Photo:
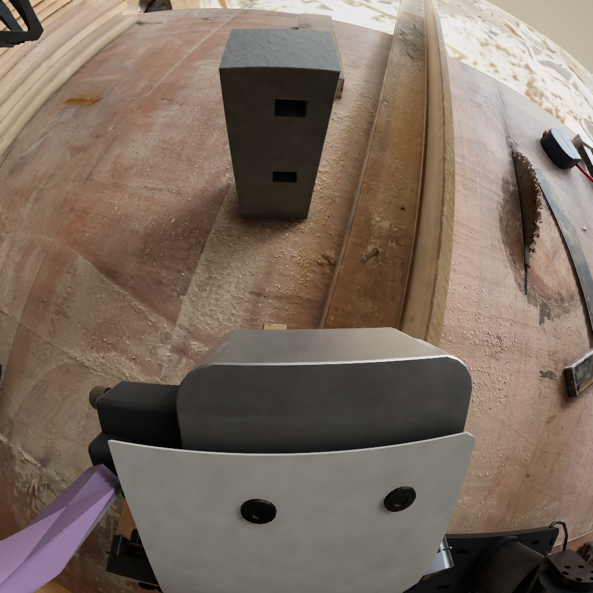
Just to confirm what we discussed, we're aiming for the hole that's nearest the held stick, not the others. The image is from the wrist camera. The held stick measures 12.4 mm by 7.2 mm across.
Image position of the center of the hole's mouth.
(285, 177)

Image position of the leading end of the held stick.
(274, 324)

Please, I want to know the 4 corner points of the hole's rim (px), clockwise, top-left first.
(272, 171), (298, 172), (296, 182), (272, 182)

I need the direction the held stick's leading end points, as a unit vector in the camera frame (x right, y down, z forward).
[-0.02, -0.96, 0.28]

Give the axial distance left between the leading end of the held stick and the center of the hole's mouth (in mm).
106.3

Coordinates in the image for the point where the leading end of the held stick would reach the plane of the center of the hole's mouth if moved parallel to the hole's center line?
(275, 167)

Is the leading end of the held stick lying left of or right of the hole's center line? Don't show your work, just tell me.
left

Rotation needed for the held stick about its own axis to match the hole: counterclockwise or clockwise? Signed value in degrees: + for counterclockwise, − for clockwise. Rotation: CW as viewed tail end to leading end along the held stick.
6

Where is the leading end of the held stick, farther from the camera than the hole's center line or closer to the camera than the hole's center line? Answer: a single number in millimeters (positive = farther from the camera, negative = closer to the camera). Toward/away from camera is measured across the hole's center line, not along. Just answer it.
-11.3

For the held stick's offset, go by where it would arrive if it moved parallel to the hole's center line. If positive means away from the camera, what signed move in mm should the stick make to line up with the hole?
+11.3 mm

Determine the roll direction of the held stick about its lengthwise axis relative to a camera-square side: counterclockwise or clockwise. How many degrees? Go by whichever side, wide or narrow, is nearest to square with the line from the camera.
6° clockwise
